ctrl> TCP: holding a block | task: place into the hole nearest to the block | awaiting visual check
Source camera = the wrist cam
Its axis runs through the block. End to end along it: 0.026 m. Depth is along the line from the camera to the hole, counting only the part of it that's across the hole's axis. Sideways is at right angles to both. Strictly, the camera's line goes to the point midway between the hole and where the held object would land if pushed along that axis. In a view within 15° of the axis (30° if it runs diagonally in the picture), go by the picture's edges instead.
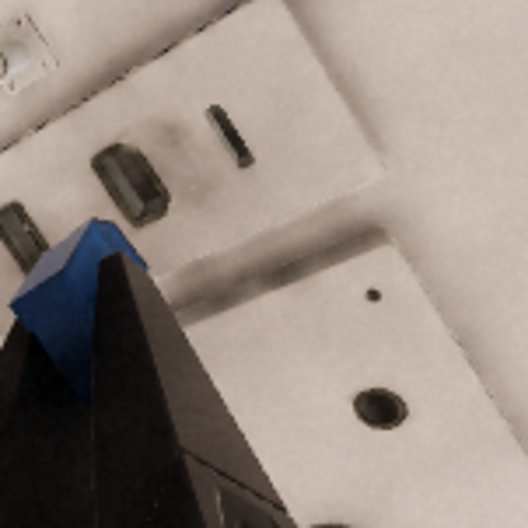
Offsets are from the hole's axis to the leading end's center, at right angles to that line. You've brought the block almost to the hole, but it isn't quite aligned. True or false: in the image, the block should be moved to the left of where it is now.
True
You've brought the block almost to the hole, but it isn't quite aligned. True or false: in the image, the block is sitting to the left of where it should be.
False
